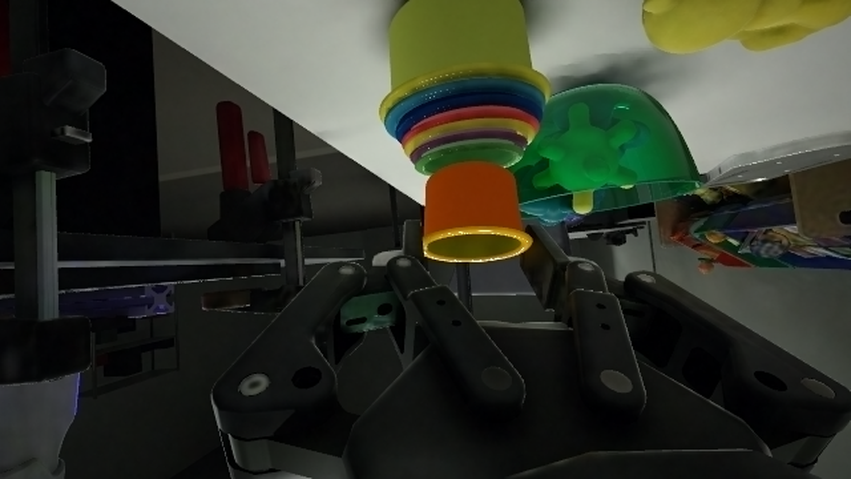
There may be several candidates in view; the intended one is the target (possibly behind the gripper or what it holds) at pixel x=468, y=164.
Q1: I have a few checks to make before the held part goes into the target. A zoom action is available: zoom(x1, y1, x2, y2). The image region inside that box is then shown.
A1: zoom(370, 50, 590, 270)
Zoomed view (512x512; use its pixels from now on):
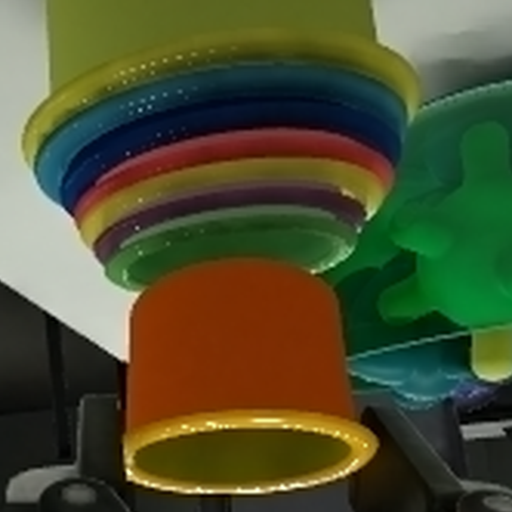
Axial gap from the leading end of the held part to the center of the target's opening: 1.08 cm
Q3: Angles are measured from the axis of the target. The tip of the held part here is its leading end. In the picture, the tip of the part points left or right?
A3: right
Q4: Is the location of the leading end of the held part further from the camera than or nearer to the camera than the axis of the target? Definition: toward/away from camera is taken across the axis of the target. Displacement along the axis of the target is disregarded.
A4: Nearer
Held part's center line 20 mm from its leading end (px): [236, 395]
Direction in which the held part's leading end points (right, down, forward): [-0.01, -0.95, 0.30]
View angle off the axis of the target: 75°
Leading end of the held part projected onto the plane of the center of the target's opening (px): [227, 250]
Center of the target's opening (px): [229, 266]
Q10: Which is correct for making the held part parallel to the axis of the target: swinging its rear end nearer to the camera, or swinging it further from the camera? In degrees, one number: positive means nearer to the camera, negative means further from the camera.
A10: -14
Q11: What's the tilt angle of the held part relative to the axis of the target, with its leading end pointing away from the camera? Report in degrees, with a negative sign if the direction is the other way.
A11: 14
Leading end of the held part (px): [232, 302]
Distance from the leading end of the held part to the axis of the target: 1.26 cm
